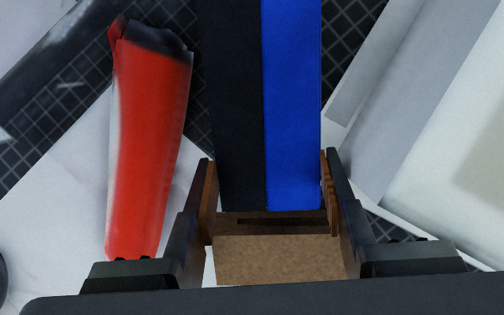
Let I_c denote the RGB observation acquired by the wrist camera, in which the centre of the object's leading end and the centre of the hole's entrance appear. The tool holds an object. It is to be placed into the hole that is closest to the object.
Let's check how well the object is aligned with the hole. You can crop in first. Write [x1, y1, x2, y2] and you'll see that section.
[120, 0, 420, 300]
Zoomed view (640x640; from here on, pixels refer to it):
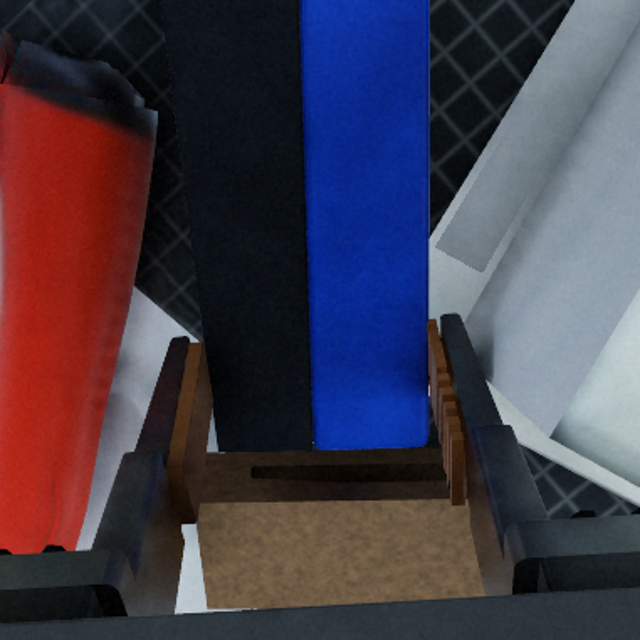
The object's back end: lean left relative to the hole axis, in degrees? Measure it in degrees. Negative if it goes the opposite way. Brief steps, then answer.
Leading end at (320, 448)
50 mm back along its center line: (311, 230)
If it were straight, that would be at (313, 238)
The difference has a component of 2.3 px left
At about 5.14 px/mm, that's 2.3 / 5.14 = 0.4 mm
Its back end leans asin(0.4 / 50) = 0° that way
Answer: 0
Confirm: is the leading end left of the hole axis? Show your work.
Leading end at (320, 448), hole at (355, 473)
Gap along the axis ≈ 7.5 mm
Pushed straight in, it lands at (321, 475)
Its miss has a component of 33.9 px left
Scale that way ≈ 4.44 px/mm
Offset = 33.9 / 4.44 = 7.6 mm
Answer: Yes
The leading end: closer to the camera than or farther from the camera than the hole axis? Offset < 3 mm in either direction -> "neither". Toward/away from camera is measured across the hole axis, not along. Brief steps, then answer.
Leading end at (320, 448), hole at (355, 473)
Gap along the axis ≈ 7.5 mm
Pushed straight in, it lands at (321, 475)
Its miss has a component of 2.1 px closer to the camera
Scale that way ≈ 2.8 px/mm
Offset = 2.1 / 2.8 = 0.8 mm
Answer: neither
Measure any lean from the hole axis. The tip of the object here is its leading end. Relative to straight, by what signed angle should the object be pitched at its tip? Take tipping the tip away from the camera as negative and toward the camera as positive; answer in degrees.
-5°
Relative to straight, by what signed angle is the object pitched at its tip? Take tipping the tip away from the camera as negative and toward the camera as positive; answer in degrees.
+5°
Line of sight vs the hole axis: 52°
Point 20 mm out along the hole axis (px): (354, 399)
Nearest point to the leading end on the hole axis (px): (355, 446)
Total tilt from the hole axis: 5°
